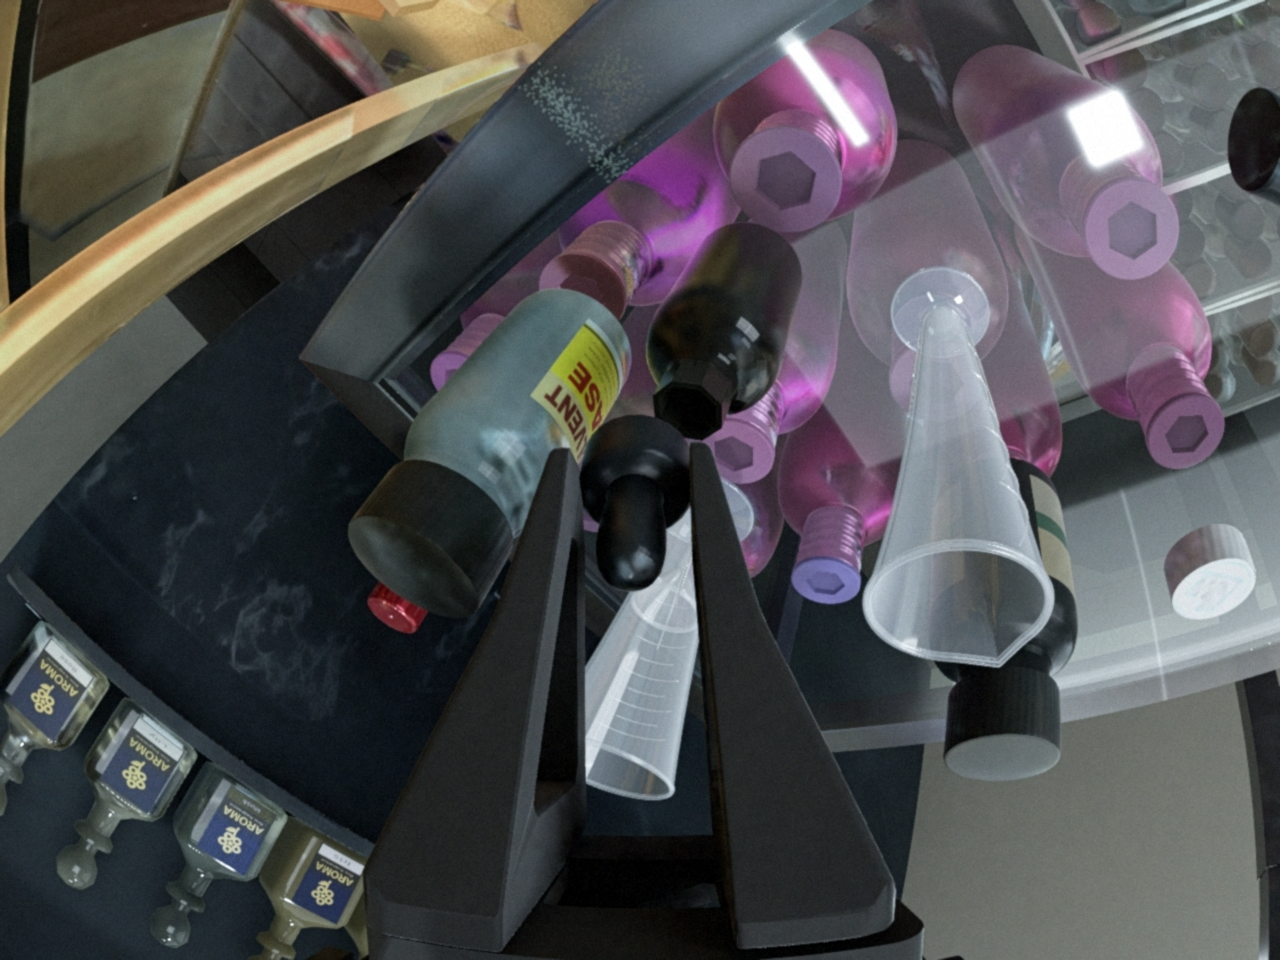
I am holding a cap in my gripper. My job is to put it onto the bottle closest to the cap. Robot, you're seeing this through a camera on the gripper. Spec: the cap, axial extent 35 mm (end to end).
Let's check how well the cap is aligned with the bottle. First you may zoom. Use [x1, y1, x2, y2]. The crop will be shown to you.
[470, 250, 890, 670]
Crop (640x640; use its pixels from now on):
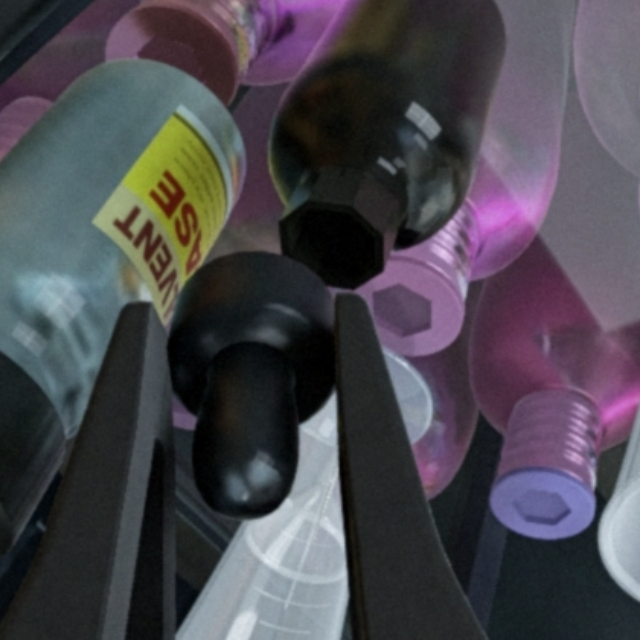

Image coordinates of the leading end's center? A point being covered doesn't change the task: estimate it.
(255, 318)

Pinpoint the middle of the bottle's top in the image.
(330, 246)

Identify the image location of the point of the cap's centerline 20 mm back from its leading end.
(248, 412)

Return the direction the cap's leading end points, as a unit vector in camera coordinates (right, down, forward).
[0.04, -0.58, 0.82]

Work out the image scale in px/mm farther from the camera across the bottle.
5.1

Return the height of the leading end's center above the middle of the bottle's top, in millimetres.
20

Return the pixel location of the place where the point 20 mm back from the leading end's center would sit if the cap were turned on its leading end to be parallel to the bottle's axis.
(202, 427)

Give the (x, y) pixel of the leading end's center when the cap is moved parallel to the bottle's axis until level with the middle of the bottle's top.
(298, 230)

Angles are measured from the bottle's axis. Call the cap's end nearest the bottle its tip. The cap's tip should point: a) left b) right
b

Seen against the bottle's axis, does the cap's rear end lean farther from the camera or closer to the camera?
closer

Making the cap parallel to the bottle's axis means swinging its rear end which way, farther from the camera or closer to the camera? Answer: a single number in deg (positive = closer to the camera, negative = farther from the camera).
-15

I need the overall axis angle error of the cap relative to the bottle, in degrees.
19
